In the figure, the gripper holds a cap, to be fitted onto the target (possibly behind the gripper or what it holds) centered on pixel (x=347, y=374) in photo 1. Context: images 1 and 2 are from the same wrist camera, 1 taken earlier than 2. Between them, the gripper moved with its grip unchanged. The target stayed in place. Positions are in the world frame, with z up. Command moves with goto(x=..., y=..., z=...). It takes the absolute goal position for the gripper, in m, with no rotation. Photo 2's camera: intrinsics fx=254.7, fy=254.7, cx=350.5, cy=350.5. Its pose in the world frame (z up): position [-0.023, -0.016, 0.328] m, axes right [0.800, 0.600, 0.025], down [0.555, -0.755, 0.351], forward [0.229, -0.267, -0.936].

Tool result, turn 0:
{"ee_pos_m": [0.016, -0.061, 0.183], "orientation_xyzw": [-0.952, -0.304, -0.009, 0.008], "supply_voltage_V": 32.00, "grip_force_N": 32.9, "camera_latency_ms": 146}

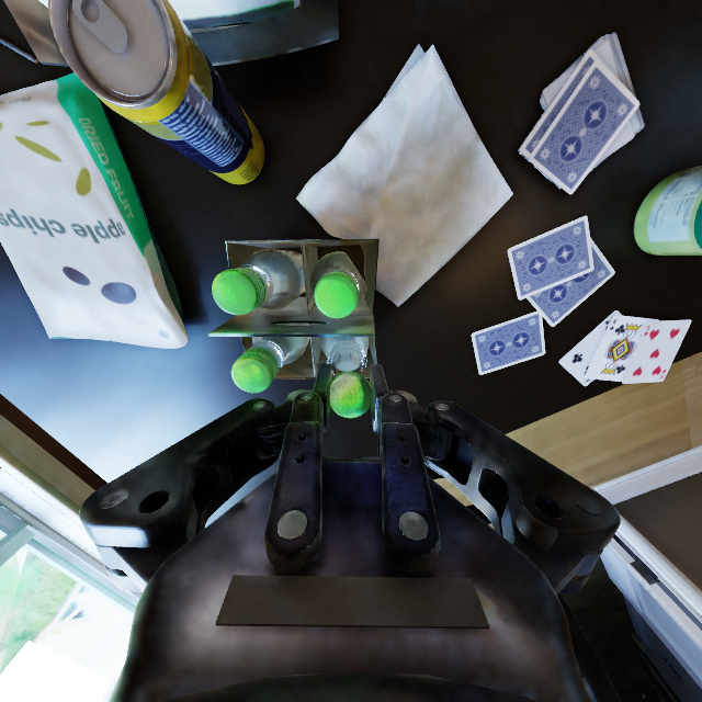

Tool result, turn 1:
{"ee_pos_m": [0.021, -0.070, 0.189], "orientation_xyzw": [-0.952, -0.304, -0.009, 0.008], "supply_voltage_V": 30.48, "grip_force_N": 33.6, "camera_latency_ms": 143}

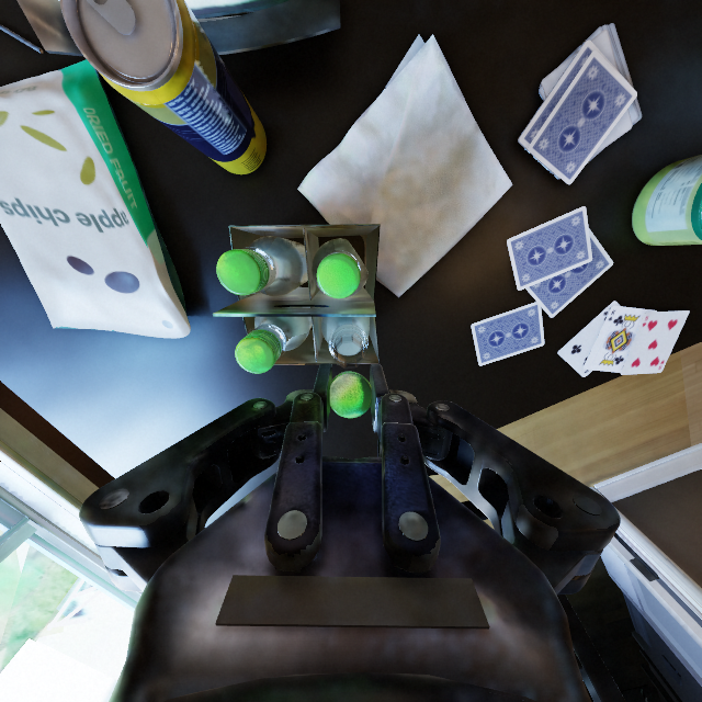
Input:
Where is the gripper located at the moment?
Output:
[0.021, -0.070, 0.189]
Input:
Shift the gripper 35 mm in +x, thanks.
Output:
goto(x=0.056, y=-0.070, z=0.189)
